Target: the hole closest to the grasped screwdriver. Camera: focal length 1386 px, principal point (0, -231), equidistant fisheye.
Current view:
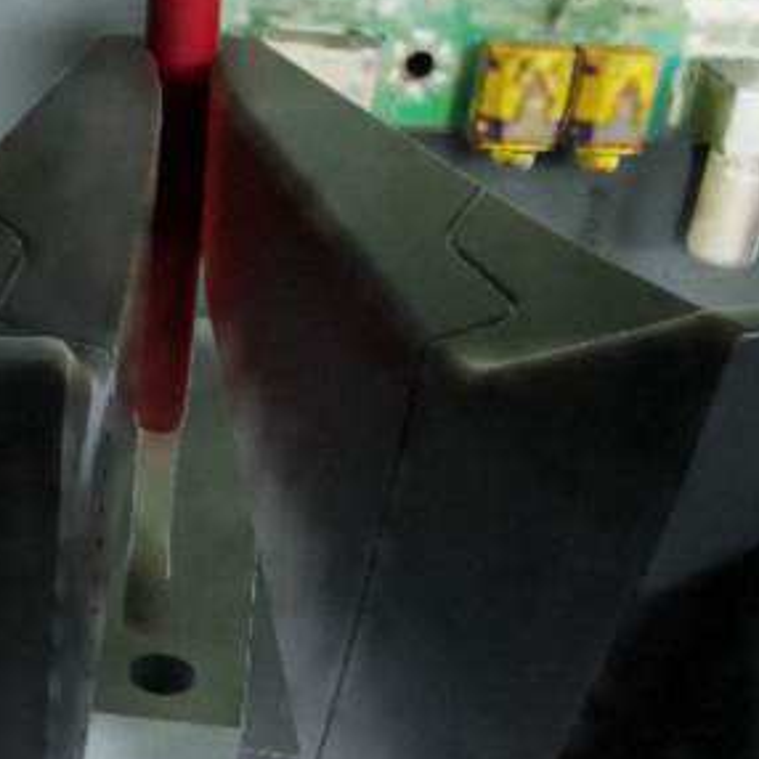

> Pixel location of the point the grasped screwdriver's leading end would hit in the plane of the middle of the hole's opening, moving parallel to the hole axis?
(139, 647)
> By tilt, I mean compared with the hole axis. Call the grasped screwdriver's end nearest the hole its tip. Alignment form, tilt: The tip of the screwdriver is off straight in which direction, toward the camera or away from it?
The tip is off straight by 4.6° toward the camera.
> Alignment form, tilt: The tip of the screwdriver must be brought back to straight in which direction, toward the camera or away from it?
The tip must be brought back 4.6° away from the camera.
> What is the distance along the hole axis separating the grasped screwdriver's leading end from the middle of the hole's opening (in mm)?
2
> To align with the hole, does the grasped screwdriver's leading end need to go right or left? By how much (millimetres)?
2 mm right
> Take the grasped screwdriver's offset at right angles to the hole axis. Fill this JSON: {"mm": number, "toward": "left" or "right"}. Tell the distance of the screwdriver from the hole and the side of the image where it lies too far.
{"mm": 2, "toward": "left"}
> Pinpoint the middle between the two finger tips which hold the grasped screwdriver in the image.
(160, 98)
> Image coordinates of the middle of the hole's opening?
(161, 674)
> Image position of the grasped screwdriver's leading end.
(141, 633)
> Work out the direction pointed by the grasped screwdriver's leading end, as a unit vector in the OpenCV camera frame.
[-0.03, 1.00, 0.05]
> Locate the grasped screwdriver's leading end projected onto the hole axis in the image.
(163, 659)
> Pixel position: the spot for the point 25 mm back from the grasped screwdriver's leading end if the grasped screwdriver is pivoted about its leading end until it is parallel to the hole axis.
(167, 409)
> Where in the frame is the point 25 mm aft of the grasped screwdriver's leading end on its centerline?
(161, 395)
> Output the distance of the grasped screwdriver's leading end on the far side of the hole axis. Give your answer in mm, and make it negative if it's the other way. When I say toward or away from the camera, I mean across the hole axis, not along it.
3
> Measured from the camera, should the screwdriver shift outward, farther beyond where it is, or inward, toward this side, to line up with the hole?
Inward
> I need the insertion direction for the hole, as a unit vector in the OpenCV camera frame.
[-0.04, 0.99, 0.14]
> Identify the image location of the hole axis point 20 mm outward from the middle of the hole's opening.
(184, 502)
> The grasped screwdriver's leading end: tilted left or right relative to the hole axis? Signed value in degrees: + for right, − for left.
1.3
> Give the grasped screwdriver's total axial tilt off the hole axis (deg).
4.8
